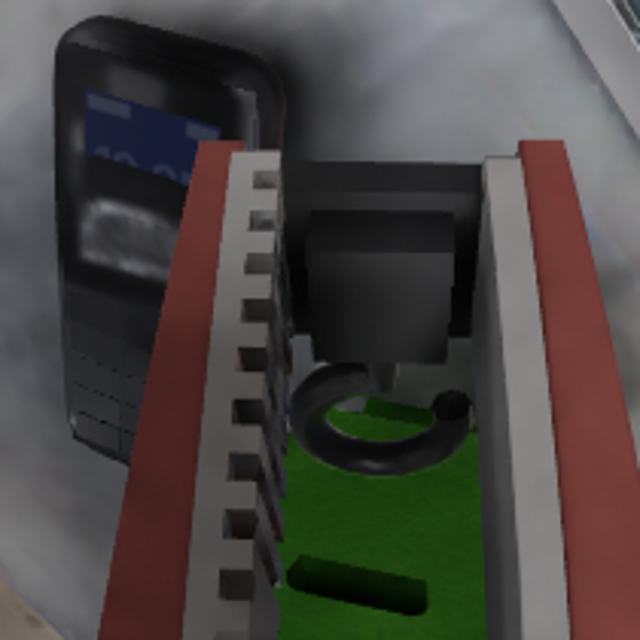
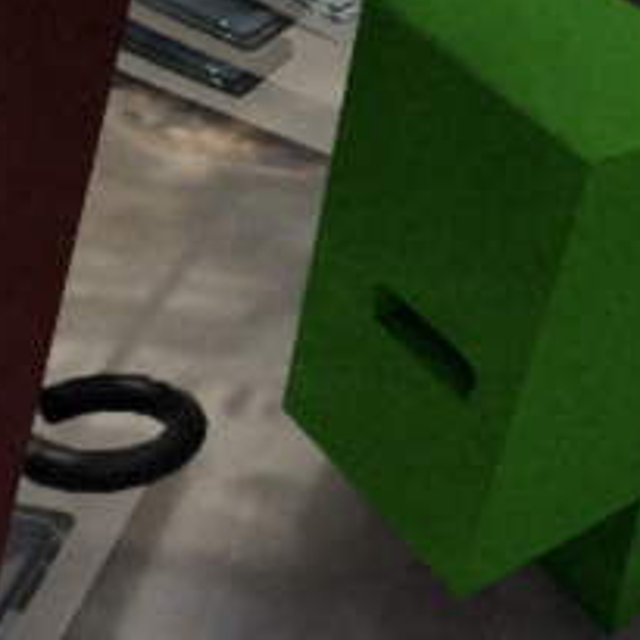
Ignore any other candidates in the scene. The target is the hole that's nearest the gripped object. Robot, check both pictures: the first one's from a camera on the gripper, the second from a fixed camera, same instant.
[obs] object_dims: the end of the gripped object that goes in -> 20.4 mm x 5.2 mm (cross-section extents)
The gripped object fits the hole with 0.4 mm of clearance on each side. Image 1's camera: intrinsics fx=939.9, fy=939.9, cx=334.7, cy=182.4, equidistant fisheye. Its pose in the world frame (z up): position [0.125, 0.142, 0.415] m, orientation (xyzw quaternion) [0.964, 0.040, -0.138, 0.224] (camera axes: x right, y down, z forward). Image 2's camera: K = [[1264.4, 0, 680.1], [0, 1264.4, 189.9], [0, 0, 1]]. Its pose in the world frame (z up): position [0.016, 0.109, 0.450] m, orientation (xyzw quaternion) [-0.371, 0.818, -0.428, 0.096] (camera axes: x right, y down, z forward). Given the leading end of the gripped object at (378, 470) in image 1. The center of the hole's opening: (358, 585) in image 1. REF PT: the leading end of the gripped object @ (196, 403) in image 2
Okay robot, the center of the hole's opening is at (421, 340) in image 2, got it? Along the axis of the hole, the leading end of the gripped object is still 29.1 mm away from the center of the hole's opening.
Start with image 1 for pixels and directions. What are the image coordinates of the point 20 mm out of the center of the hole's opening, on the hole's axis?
(353, 511)
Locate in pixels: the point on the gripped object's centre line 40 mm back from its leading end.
(381, 213)
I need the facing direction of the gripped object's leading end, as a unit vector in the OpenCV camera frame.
[0.03, 0.77, 0.64]
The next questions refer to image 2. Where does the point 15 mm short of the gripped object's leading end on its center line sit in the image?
(59, 443)
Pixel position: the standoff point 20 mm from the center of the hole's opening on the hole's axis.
(284, 388)
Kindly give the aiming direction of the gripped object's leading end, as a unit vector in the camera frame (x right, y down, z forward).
[0.65, -0.15, 0.75]
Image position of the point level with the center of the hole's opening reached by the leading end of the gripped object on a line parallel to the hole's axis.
(405, 331)
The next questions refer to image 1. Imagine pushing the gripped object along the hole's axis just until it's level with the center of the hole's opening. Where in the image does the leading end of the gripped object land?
(381, 585)
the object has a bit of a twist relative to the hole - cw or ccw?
ccw
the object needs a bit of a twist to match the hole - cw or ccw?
cw
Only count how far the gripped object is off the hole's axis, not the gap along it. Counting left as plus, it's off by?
-3 mm
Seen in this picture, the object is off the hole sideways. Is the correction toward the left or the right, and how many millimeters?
Toward the left, 3 mm
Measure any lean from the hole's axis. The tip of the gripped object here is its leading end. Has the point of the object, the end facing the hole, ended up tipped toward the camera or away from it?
Away from it
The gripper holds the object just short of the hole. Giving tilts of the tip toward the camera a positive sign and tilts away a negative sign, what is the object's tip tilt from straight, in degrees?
-2.1°
